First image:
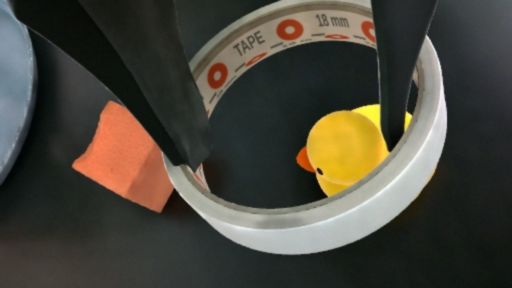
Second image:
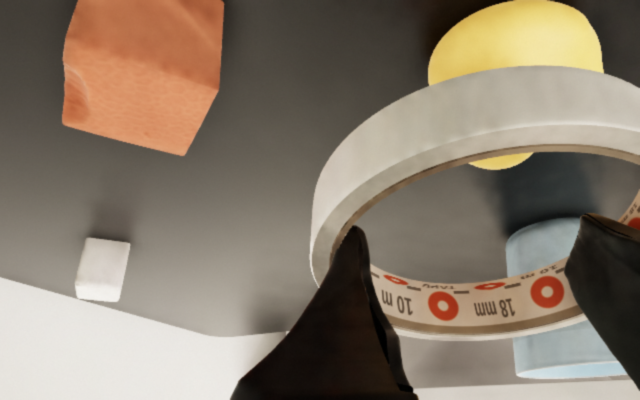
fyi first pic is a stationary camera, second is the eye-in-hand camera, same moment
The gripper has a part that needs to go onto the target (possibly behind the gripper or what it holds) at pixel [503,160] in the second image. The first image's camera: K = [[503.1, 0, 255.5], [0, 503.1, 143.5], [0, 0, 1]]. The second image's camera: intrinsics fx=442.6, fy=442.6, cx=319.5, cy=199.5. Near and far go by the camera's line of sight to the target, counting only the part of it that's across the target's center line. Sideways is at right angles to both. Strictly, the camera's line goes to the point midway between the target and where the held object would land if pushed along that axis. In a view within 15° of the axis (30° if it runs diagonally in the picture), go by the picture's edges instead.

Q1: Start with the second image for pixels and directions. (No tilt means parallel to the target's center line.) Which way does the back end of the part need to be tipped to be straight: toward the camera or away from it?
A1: The back end needs to be tipped away from the camera.
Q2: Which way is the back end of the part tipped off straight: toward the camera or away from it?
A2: The back end is tipped toward the camera.
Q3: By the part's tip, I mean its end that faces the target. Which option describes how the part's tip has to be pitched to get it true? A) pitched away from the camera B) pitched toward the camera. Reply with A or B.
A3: B
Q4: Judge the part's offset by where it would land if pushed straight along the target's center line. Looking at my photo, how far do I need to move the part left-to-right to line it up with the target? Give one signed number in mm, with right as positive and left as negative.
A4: +9 mm
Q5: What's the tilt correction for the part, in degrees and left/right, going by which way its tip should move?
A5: 3° right
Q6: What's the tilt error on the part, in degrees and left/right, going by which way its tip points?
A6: 3° left
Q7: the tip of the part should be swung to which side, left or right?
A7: right
